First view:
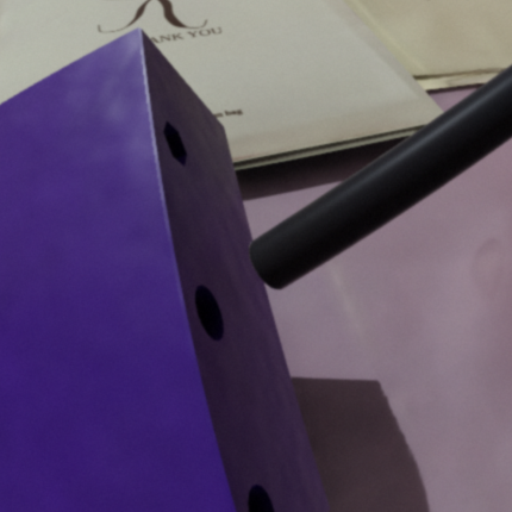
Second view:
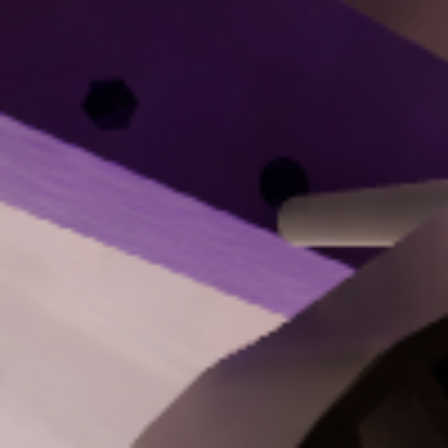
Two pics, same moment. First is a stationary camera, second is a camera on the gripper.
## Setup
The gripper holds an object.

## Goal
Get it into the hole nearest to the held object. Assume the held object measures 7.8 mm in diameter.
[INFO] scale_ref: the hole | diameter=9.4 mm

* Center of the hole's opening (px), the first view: (209, 312)
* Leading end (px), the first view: (262, 268)
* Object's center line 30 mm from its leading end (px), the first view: (446, 147)
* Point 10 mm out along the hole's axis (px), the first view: (266, 294)
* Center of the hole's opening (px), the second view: (284, 184)
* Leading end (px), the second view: (299, 221)
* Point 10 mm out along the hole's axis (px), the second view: (313, 177)
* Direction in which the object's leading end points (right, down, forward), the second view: [-0.42, 0.14, 0.90]
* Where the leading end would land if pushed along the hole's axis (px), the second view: (262, 228)
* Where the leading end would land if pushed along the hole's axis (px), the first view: (182, 295)
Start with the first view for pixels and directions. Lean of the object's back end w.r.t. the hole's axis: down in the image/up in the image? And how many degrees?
Up, 11°
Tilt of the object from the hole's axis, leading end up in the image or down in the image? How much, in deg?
Down, 11°
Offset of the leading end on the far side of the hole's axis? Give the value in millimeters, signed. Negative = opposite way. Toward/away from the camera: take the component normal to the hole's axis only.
-8
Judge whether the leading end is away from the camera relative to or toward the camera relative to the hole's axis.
Toward
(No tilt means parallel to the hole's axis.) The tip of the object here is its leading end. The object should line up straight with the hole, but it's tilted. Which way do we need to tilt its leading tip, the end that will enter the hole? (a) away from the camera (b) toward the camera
b
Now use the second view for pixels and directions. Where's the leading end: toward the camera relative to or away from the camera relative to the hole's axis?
Toward
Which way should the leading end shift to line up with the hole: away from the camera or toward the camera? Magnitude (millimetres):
Away, 6 mm
